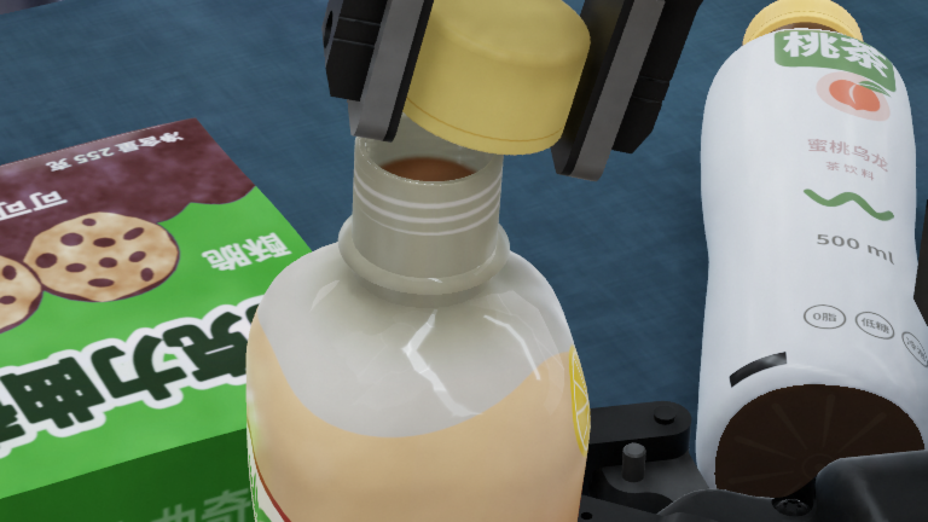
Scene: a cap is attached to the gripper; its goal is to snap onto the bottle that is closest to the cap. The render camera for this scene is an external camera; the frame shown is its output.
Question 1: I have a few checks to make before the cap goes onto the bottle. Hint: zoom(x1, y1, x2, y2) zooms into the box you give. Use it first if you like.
zoom(230, 0, 620, 390)
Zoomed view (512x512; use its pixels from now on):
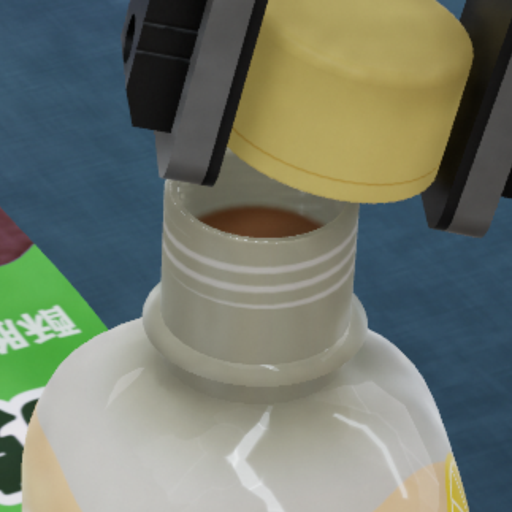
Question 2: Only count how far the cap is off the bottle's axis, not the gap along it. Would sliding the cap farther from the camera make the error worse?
No
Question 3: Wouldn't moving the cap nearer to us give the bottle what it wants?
No
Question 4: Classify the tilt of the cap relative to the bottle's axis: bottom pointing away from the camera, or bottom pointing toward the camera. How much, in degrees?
Toward, 3.3°
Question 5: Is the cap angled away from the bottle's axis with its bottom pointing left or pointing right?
Left
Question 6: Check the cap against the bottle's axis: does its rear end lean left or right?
Right
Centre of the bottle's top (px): (262, 189)
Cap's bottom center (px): (323, 140)
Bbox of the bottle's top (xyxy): [164, 137, 359, 243]
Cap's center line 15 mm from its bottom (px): (354, 40)
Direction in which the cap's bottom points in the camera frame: [-0.26, 0.82, 0.51]
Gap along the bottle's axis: 8 mm
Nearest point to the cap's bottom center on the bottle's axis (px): (265, 134)
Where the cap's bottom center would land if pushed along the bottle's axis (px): (320, 195)
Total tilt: 12.8°
